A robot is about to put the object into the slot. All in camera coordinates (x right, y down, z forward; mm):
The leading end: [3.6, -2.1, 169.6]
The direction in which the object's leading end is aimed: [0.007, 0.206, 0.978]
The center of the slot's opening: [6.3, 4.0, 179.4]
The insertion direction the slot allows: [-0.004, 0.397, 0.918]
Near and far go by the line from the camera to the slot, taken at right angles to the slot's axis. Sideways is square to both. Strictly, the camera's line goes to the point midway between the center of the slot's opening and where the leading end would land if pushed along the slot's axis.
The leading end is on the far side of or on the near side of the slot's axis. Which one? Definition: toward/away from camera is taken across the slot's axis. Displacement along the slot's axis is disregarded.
far side

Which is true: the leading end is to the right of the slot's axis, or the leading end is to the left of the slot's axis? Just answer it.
left

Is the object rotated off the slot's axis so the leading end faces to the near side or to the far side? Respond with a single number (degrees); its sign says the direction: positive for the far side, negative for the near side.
11.5
